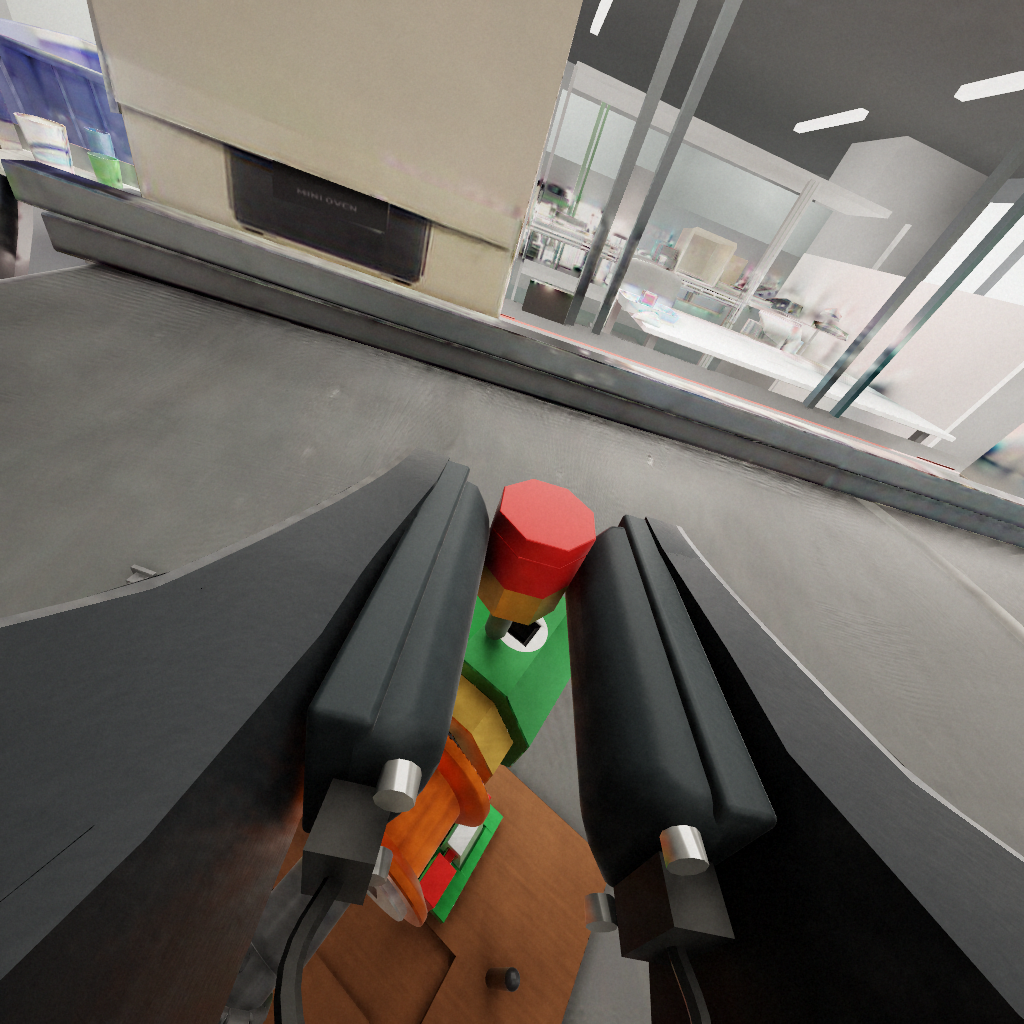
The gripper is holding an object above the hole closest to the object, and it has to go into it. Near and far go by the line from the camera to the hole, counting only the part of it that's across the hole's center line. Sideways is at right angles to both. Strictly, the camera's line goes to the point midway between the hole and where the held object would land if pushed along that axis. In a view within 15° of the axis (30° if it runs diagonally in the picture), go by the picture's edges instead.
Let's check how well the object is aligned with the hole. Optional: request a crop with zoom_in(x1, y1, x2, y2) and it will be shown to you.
zoom_in(400, 520, 570, 690)
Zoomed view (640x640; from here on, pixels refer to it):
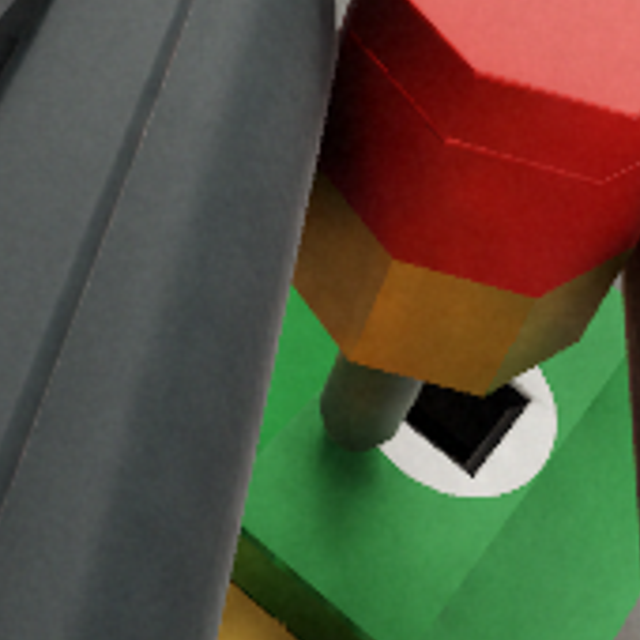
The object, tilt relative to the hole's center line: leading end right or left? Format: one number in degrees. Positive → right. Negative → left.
1
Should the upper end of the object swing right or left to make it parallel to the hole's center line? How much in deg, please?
Right, 1 degree
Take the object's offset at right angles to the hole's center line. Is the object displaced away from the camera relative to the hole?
No
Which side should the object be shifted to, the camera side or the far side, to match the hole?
The far side, 6.0 mm.
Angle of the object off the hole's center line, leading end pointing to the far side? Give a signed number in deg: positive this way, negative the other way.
1
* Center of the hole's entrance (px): (457, 398)
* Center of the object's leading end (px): (352, 427)
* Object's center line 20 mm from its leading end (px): (449, 213)
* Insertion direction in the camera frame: [-0.29, 0.73, 0.62]
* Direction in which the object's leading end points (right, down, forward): [-0.27, 0.73, 0.63]
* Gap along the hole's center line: 0.6 mm
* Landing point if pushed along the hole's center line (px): (350, 433)
